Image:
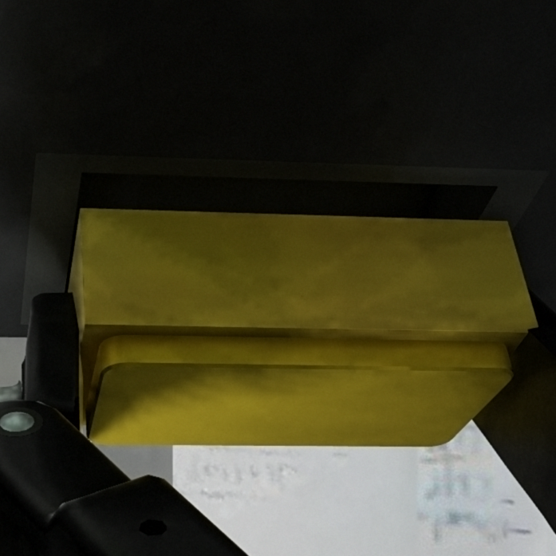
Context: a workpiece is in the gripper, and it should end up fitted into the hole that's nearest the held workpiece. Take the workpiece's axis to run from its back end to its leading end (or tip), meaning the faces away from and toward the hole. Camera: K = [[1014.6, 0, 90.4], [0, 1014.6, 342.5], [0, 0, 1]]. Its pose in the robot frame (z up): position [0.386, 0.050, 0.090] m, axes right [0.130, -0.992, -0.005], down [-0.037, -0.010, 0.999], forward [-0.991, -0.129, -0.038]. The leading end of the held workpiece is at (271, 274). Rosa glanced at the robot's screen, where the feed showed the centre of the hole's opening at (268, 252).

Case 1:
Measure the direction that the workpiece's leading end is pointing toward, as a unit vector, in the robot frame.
[-0.46, -0.02, -0.89]
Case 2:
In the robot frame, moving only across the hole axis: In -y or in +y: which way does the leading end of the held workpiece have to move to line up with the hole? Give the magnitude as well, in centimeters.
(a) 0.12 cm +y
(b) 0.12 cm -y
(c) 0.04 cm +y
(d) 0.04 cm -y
b
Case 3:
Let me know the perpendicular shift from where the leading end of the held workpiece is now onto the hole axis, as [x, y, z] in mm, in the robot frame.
[-1.7, -1.2, 1.2]
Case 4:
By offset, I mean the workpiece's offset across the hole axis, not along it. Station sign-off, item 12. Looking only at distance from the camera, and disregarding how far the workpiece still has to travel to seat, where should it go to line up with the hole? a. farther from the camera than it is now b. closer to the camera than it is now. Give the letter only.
a
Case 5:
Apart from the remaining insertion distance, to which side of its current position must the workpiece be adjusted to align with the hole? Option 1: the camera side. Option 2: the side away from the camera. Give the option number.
2
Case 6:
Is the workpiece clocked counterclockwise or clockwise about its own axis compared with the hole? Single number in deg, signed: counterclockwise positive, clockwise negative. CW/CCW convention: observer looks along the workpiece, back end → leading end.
+1
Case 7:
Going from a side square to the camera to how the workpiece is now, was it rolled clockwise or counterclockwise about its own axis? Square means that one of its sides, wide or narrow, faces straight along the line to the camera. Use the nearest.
Clockwise
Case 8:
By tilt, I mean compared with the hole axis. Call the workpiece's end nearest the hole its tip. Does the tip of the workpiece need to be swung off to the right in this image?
No.
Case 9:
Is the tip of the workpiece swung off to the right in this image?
Yes.
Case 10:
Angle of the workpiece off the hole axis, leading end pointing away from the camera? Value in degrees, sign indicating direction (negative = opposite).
-6
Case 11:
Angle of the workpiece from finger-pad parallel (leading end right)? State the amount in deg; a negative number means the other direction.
0
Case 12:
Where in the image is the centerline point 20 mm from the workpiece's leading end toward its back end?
(287, 387)
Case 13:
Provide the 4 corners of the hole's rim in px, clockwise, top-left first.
(81, 172), (498, 186), (419, 317), (61, 312)
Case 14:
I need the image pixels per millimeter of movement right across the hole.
6.2
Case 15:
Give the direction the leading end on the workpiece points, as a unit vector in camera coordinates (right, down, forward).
[-0.04, -0.87, 0.49]
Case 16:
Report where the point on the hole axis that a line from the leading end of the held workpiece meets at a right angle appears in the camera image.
(275, 283)
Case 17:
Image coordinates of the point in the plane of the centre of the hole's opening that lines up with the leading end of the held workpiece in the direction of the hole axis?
(264, 244)
